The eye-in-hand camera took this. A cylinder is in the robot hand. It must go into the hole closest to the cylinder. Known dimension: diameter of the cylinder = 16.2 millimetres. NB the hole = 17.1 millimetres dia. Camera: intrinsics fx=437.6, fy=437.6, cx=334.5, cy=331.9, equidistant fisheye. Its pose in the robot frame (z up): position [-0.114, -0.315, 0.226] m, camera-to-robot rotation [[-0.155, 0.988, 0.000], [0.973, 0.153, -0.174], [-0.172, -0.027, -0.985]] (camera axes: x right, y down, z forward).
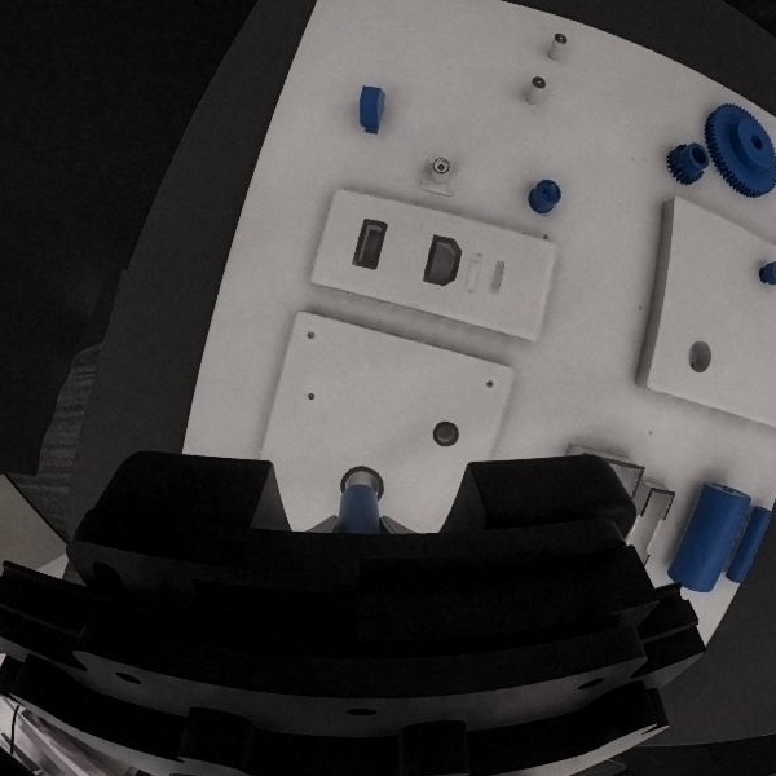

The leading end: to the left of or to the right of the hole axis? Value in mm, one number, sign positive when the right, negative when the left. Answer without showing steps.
0.7
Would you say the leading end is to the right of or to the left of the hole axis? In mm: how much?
0.7 mm right
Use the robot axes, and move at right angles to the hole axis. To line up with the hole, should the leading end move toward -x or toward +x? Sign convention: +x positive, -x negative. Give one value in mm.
3.7
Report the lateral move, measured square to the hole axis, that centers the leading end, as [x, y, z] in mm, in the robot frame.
[3.7, -1.3, 0.0]
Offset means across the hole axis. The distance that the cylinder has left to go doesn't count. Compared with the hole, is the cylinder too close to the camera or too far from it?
Too close
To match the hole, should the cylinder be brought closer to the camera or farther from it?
Farther
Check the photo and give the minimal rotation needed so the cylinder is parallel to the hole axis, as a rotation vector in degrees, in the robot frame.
[7, 0, 0]
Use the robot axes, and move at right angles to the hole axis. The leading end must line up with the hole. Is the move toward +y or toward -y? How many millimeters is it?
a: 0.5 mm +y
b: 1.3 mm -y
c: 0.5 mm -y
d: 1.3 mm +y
b
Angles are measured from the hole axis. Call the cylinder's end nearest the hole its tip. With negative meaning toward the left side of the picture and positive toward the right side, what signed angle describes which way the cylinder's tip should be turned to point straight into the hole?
+7.0°
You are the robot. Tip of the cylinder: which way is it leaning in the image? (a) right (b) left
b
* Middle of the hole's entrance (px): [362, 487]
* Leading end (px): [358, 500]
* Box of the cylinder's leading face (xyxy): [340, 483, 377, 517]
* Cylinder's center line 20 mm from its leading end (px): [358, 519]
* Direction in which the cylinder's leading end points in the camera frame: [0.05, 0.01, 1.00]
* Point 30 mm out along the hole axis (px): [354, 508]
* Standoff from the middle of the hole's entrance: 29.1 mm
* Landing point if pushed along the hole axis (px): [365, 480]
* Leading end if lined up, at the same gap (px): [354, 507]
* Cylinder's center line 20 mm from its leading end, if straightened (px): [352, 518]
